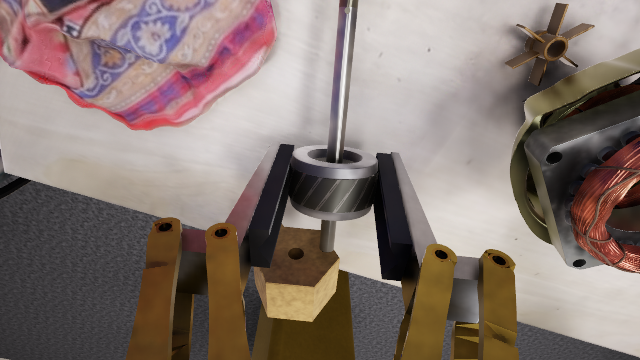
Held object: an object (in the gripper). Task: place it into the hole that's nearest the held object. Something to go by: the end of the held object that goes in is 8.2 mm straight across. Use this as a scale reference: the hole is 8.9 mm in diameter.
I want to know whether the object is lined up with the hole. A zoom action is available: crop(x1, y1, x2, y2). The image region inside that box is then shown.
crop(280, 180, 400, 300)
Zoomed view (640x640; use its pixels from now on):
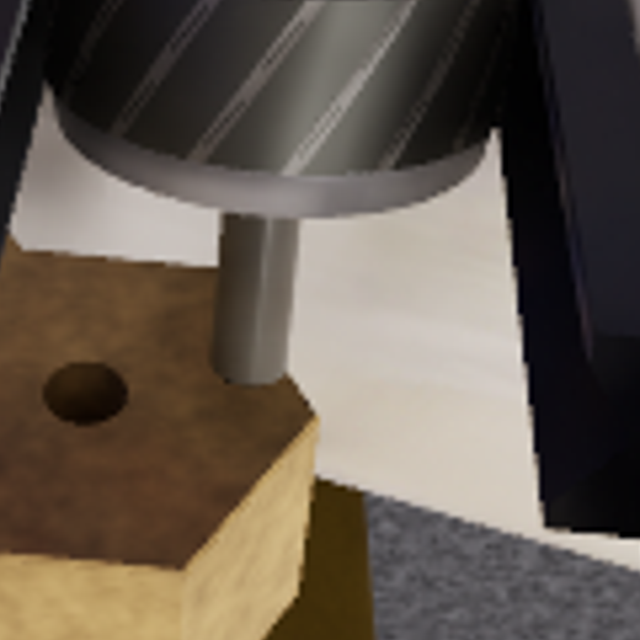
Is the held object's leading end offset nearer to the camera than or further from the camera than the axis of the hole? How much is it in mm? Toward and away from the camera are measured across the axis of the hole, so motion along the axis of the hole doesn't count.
1 mm further
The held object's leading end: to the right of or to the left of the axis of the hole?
right
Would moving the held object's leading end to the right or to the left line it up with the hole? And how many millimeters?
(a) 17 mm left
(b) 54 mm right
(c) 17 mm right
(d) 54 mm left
a
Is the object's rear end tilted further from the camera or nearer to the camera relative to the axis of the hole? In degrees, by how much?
14.0 deg further
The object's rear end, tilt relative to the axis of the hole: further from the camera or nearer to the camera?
further
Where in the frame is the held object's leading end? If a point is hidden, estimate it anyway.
(247, 369)
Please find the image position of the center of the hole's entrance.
(85, 392)
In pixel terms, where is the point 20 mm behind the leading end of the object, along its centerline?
(263, 197)
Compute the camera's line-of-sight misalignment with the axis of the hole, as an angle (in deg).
43.1
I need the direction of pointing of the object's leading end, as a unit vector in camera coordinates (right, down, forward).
[-0.07, 0.94, 0.34]
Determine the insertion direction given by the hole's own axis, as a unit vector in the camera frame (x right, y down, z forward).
[-0.06, 0.83, 0.55]
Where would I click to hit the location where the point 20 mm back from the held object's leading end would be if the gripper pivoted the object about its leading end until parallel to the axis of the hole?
(261, 225)
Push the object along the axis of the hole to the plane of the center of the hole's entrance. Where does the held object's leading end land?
(245, 394)
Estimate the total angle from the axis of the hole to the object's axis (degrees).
14.0
